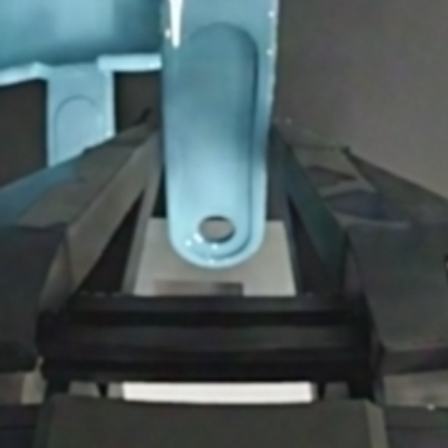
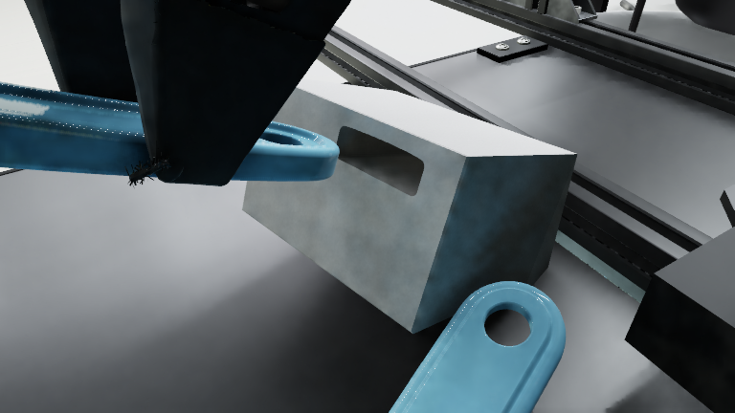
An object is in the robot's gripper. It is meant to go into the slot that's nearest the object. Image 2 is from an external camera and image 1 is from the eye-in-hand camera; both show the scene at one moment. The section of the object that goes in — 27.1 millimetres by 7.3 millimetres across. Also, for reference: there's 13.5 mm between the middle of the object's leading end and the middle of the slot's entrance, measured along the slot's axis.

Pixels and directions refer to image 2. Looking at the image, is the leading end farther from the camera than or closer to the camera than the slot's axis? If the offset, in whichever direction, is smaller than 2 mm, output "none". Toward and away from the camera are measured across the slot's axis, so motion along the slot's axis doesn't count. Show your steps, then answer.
Image 2: leading end at (322, 149), slot at (376, 158)
Image 1: leading end at (214, 260), slot at (196, 291)
Let g be the gap along the axis, d the offset away from image 2's camera, and s the offset downward in image 2
s ≈ -2.2 mm
In image 2 it looks 12.7 mm out along the axis: 0.66 g + 0.75 d + 0.01 s = 12.7
In image 1 it looks 5.5 mm across the axis (right is positive): 0.96 d - 0.28 s = 5.5
Solving: g = 13.5 mm, d = 5.1 mm
Answer: farther
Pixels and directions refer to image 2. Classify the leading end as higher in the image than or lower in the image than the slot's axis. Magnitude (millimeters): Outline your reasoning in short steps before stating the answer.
Leading end at (322, 149), slot at (376, 158)
Gap along the axis ≈ 13.5 mm
Pushed straight in, it lands at (361, 149)
Its miss has a component of 8.6 px up in the image
Scale that way ≈ 3.95 px/mm
Offset = 8.6 / 3.95 = 2.2 mm
Answer: higher, 2.2 mm
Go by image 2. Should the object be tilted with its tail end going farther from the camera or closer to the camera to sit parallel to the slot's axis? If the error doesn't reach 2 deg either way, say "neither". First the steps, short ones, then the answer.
Leading end at (322, 149)
50 mm back along its center line: (97, 129)
If it were straight, that would be at (96, 150)
The difference has a component of 1.8 px closer to the camera
At about 2.29 px/mm, that's 1.8 / 2.29 = 0.8 mm
Its tail end leans asin(0.8 / 50) = 1° that way, so its leading end points farther from the camera
Answer: neither
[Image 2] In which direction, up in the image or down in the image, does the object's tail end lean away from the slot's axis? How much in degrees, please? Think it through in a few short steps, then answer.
Leading end at (322, 149)
50 mm back along its center line: (97, 129)
If it were straight, that would be at (96, 150)
The difference has a component of 21.4 px up in the image
At about 6.2 px/mm, that's 21.4 / 6.2 = 3.5 mm
Its tail end leans asin(3.5 / 50) = 4° that way, so its leading end points down in the image
Answer: up, 4 deg
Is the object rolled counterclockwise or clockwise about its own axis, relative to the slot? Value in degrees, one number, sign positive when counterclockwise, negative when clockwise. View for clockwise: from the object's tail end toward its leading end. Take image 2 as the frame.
1
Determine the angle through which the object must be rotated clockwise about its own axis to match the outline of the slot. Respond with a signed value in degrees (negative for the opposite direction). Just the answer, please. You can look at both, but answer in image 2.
1
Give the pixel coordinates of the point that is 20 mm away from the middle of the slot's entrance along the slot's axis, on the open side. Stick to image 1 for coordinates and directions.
(195, 242)
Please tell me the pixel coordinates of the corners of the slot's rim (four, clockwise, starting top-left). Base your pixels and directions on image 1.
(150, 278), (243, 281), (244, 303), (147, 300)
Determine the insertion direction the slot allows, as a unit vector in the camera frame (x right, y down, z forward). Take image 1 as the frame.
[-0.04, 0.86, 0.51]
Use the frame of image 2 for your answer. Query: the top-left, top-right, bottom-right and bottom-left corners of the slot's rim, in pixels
(341, 122), (426, 159), (415, 198), (333, 157)
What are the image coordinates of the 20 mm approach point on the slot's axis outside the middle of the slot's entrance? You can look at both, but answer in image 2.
(316, 159)
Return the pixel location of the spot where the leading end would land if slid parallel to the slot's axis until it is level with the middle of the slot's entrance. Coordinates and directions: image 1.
(214, 292)
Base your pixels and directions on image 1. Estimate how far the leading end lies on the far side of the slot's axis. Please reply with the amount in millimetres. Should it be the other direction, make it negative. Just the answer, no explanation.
-0.5
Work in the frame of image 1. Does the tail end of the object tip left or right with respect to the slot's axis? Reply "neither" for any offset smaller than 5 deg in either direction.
neither
